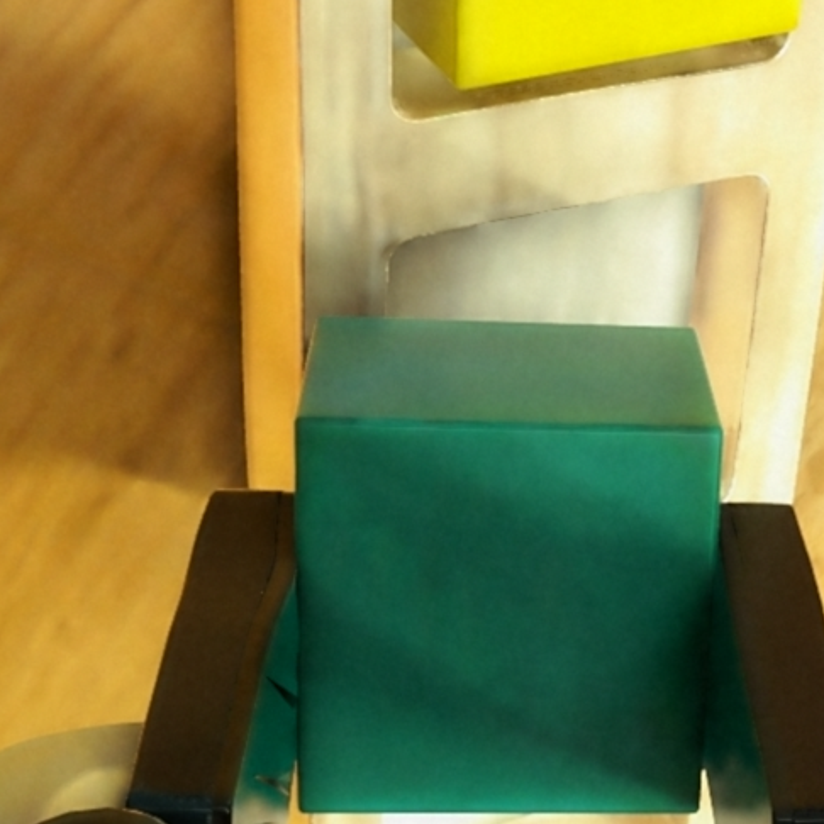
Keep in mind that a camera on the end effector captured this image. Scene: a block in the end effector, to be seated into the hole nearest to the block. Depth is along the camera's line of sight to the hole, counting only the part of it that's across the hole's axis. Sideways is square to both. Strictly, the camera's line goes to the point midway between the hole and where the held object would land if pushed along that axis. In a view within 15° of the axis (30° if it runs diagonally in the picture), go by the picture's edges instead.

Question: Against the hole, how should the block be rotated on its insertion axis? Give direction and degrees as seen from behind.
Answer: Anticlockwise 2°
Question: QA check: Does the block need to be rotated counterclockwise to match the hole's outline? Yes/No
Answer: Yes
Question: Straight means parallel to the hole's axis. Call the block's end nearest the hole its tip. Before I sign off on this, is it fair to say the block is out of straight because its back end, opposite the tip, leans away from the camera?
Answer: No
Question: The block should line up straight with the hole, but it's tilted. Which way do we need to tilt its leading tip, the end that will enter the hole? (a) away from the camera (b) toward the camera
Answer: b
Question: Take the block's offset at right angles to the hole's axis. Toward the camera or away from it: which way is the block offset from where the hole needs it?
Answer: Toward
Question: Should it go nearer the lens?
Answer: No
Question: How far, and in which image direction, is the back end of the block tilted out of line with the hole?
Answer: 12° to the left
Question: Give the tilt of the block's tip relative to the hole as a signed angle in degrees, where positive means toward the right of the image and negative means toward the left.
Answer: +12°
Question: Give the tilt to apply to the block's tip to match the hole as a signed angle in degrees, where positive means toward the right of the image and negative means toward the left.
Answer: -12°
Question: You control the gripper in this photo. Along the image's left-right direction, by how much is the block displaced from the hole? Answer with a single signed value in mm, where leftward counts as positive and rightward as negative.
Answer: +11.5 mm
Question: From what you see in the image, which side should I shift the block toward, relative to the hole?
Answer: The right
